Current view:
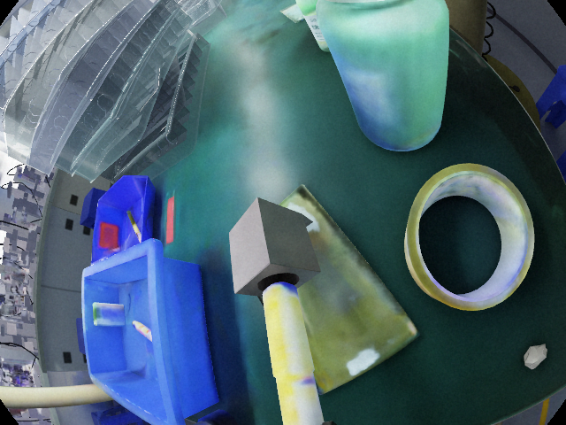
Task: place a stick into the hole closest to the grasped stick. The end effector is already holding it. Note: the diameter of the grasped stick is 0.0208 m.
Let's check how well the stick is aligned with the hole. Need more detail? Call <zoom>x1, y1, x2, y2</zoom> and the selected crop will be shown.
<zoom>190, 230, 380, 420</zoom>
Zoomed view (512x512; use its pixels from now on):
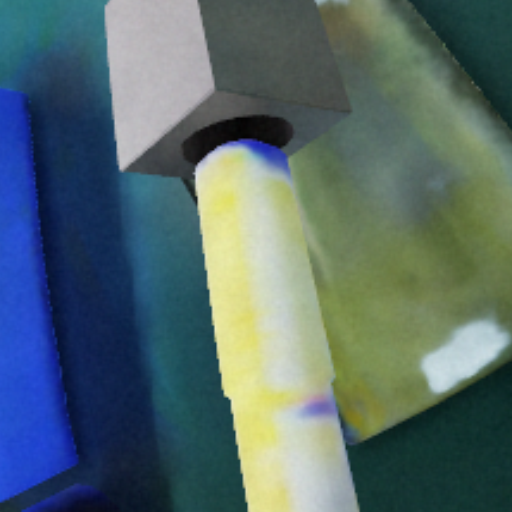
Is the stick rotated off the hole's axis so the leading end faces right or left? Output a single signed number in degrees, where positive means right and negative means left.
2
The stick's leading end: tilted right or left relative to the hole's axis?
Right
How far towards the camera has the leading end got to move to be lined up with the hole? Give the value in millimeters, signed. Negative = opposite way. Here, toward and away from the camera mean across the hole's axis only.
0.5
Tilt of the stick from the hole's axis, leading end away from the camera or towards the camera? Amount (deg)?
Away, 8 deg
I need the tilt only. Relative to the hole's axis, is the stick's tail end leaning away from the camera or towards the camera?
Towards
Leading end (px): [239, 157]
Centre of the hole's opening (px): [237, 143]
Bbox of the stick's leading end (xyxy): [200, 136, 278, 176]
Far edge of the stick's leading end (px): [243, 175]
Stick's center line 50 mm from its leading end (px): [277, 372]
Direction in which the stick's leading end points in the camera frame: [-0.15, -0.65, 0.75]
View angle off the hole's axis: 66 deg
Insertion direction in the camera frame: [-0.20, -0.73, 0.65]
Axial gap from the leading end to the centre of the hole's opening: 3.4 mm
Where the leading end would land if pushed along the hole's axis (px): [237, 144]
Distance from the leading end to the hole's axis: 0.5 mm
